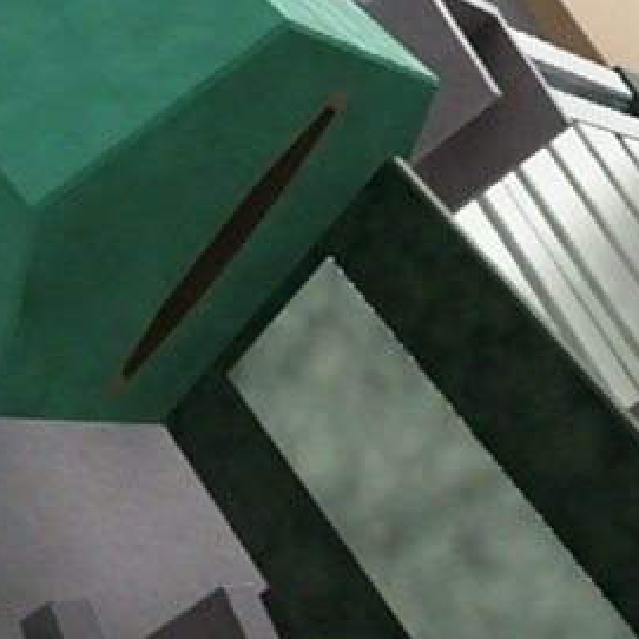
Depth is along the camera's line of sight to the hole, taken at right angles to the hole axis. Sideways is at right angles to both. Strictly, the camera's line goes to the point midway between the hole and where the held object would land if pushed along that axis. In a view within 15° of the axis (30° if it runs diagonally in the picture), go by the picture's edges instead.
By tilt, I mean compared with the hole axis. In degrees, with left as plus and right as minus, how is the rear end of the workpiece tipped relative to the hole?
+4°

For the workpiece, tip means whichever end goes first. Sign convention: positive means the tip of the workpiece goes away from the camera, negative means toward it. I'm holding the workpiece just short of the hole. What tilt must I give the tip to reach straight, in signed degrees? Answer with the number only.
-4

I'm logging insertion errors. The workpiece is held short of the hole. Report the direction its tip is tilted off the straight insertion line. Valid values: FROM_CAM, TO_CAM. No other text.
FROM_CAM

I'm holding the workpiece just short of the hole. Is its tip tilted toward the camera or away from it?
Away from the camera.

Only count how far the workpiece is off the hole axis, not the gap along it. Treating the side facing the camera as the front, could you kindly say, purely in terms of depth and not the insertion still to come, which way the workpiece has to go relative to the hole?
Toward the back

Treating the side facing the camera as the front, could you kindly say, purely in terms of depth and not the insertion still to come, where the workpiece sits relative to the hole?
In front of it
